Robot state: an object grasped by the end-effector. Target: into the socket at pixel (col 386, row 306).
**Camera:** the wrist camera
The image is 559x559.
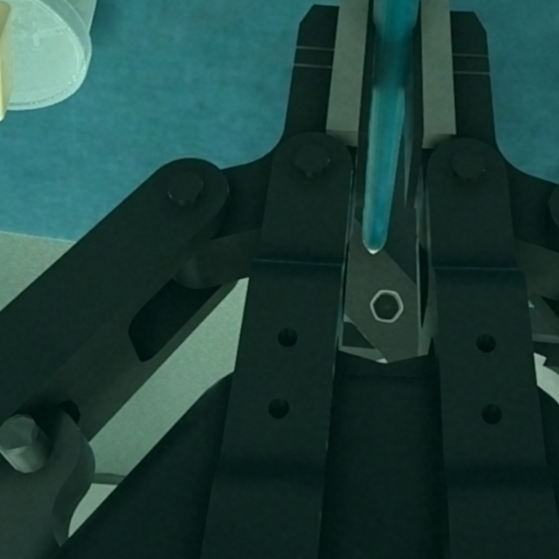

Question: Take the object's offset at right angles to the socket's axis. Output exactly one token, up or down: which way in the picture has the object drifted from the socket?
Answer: up
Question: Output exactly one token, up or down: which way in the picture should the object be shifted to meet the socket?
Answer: down
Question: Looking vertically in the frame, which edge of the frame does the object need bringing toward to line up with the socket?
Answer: The bottom edge
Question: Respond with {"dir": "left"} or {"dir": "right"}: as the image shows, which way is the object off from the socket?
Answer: {"dir": "left"}
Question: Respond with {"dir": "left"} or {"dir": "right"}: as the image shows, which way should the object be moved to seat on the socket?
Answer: {"dir": "right"}
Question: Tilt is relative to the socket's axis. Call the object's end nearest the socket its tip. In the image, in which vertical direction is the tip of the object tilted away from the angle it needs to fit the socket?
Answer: Down
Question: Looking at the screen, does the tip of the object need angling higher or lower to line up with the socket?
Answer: Higher
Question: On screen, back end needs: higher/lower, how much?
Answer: Lower, 11.5°
